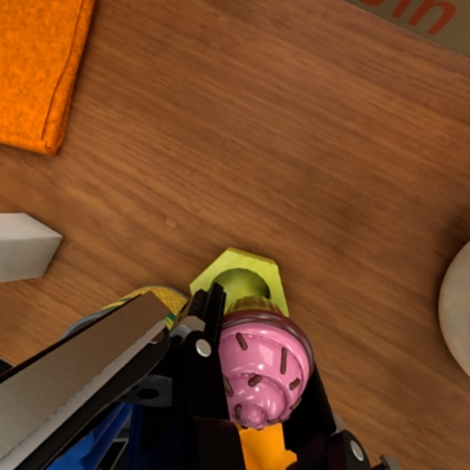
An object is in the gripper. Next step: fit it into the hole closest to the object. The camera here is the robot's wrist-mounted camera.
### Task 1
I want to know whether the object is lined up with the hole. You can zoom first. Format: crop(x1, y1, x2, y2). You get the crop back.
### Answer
crop(120, 200, 350, 430)
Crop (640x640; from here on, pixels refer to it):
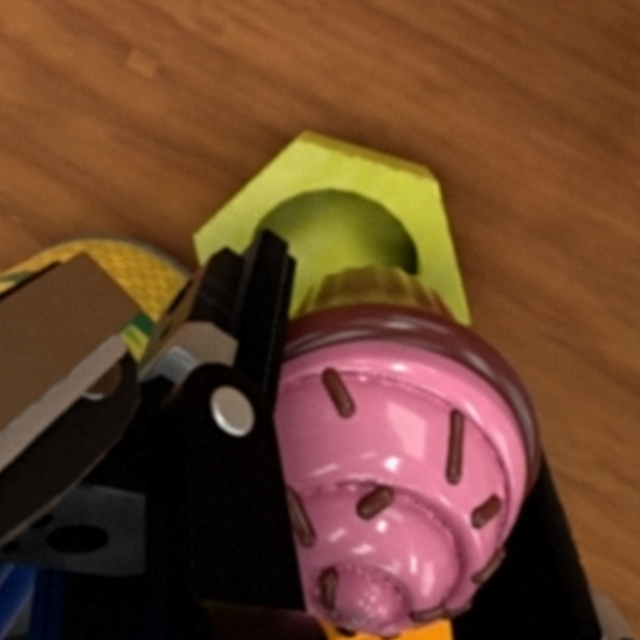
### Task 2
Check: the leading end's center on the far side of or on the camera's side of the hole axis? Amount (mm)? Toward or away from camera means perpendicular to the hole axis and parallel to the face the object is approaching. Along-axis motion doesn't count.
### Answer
6 mm to the far side
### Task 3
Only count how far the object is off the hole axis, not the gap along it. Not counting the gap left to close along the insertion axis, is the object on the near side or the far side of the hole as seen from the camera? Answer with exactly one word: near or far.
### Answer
far
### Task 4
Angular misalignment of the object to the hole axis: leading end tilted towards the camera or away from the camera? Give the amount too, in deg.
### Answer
18° towards
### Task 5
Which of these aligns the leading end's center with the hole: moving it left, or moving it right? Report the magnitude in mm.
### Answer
9 mm left
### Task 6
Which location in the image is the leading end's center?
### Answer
(371, 334)
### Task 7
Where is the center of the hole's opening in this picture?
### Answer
(329, 280)
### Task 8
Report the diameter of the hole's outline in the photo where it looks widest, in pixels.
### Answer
186
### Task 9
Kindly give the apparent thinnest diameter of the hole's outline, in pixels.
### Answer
182
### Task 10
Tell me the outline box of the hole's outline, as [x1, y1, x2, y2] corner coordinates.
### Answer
[238, 189, 423, 371]
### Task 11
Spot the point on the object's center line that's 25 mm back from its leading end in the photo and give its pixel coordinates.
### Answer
(373, 439)
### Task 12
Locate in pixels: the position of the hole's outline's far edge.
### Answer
(325, 372)
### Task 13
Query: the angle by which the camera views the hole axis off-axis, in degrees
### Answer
17
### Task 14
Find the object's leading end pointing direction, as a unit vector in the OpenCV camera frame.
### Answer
[0.06, -0.33, 0.94]
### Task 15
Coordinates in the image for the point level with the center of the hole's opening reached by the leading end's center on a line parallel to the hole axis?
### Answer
(370, 311)
